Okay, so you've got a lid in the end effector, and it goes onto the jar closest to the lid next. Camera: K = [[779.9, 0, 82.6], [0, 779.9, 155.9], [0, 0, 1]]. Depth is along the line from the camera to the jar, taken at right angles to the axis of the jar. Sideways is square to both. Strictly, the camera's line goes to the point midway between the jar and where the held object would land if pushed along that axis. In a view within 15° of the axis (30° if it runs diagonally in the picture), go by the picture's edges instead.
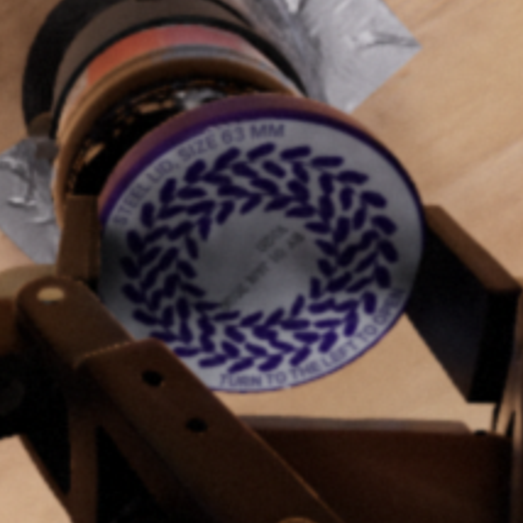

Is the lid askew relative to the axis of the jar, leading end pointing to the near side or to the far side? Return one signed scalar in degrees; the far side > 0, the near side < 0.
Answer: -9
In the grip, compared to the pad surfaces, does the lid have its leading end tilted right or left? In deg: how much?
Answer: 1° left
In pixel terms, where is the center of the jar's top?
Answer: (205,232)
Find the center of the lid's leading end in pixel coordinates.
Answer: (248,240)
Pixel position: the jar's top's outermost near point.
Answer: (156,107)
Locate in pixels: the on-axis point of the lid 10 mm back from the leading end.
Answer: (258,267)
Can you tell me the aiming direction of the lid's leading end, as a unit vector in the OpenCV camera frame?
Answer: [0.01, -0.44, 0.90]
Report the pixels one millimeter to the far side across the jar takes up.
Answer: 4.3
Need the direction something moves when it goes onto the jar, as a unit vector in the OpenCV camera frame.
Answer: [0.03, -0.29, 0.96]
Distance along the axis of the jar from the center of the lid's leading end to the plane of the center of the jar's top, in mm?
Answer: 5 mm
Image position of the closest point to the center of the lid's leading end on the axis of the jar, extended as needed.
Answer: (209,242)
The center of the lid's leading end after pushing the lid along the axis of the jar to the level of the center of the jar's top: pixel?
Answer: (244,230)
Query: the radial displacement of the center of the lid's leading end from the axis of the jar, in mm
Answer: 8
